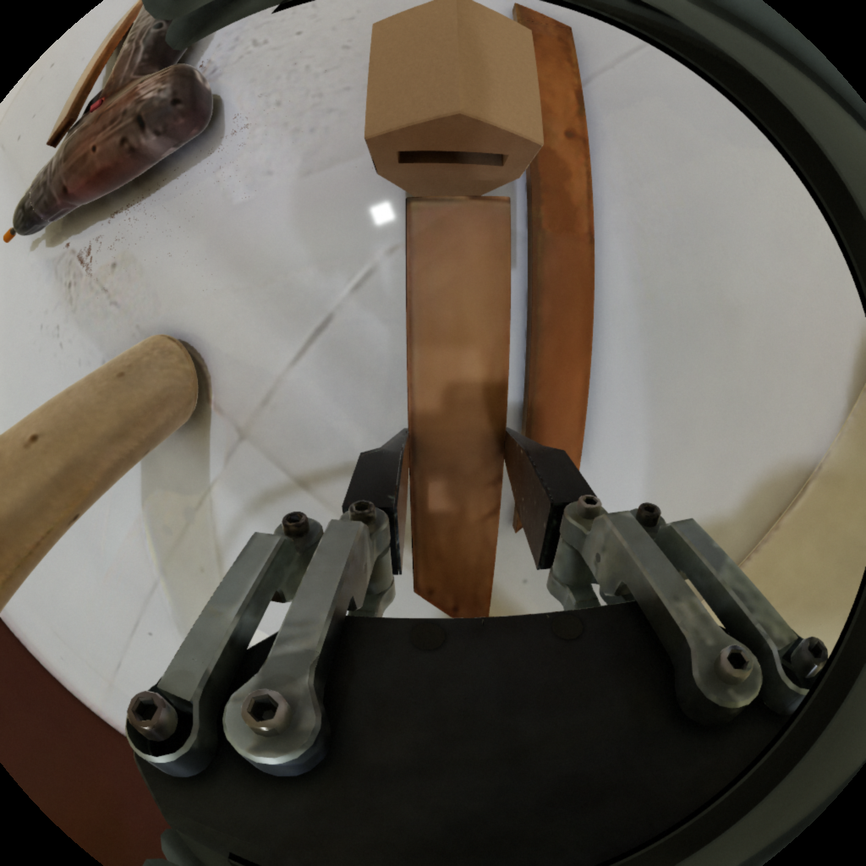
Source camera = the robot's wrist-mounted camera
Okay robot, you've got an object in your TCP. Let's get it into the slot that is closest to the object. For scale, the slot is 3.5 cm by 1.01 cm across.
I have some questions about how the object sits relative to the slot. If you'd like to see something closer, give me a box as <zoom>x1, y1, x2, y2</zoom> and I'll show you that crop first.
<zoom>180, 80, 630, 530</zoom>
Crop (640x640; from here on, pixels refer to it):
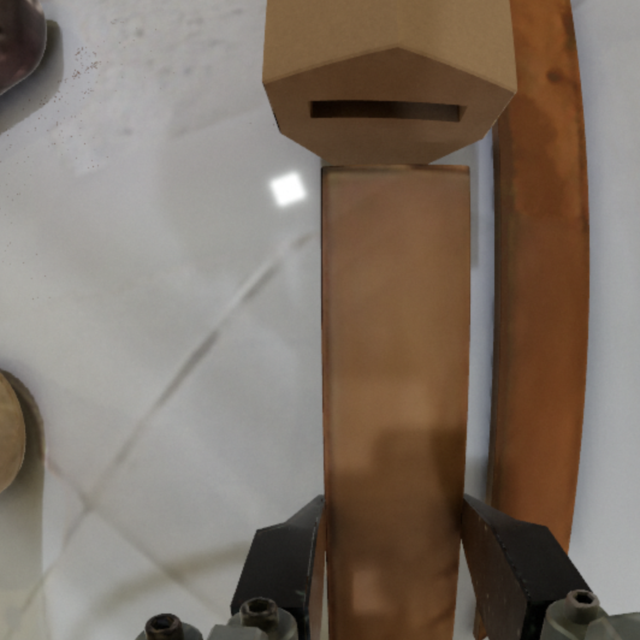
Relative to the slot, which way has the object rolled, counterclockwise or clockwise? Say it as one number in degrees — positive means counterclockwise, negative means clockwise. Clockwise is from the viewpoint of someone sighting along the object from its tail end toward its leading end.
0
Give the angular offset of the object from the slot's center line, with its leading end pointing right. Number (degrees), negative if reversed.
0
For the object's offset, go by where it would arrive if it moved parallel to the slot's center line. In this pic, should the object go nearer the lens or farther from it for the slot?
Nearer
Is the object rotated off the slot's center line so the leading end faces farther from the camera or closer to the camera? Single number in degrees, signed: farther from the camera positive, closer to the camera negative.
-1
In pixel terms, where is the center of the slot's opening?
[387, 109]
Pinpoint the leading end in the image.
[394, 166]
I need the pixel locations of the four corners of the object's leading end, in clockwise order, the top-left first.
[321, 161], [470, 165], [462, 175], [323, 172]
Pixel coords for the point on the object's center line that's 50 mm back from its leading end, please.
[395, 372]
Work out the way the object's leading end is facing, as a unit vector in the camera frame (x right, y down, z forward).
[-0.01, -0.95, -0.32]
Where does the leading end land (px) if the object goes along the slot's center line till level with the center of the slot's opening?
[394, 120]
